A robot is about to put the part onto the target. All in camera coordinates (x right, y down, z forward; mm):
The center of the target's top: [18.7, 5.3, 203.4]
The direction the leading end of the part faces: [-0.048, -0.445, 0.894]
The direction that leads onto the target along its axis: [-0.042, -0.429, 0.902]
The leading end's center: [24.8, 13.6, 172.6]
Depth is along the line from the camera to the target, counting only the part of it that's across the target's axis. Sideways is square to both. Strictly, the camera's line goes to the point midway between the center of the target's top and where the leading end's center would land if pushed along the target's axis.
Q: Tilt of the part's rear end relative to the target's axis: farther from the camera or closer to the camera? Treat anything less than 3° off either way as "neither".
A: neither
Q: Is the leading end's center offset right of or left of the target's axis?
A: Right
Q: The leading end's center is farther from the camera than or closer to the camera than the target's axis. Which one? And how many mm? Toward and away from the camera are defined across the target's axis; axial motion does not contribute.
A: Closer, 4.0 mm
